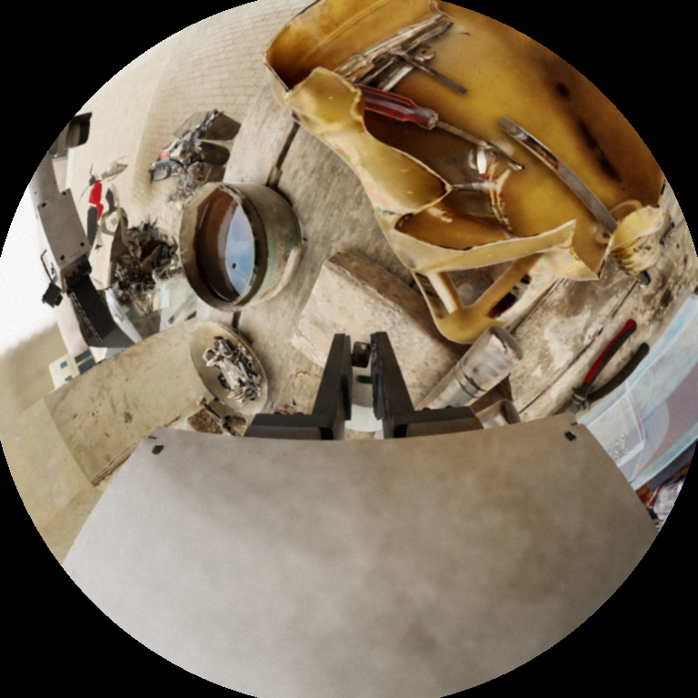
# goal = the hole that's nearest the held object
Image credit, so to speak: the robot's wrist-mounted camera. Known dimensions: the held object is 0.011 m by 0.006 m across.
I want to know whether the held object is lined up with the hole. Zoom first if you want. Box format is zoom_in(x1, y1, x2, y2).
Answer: zoom_in(310, 300, 410, 400)
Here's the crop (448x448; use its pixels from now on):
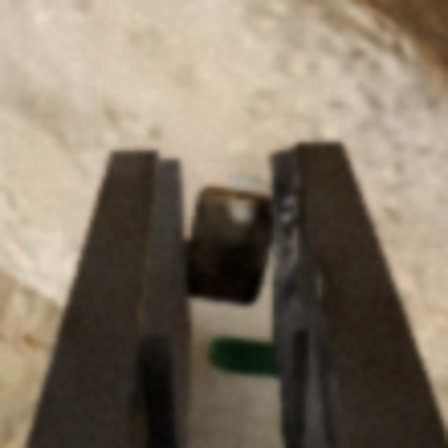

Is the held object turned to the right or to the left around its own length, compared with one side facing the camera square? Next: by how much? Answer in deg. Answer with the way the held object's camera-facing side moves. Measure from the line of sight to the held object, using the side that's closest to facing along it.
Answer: Right, 6.8°

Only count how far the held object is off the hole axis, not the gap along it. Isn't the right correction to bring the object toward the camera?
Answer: No

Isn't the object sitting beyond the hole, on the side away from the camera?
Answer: No
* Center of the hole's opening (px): (257, 358)
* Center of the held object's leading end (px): (218, 296)
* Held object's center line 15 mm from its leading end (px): (239, 201)
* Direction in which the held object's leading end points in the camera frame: [-0.16, 0.87, 0.47]
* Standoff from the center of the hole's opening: 11.1 mm
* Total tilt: 3.3°
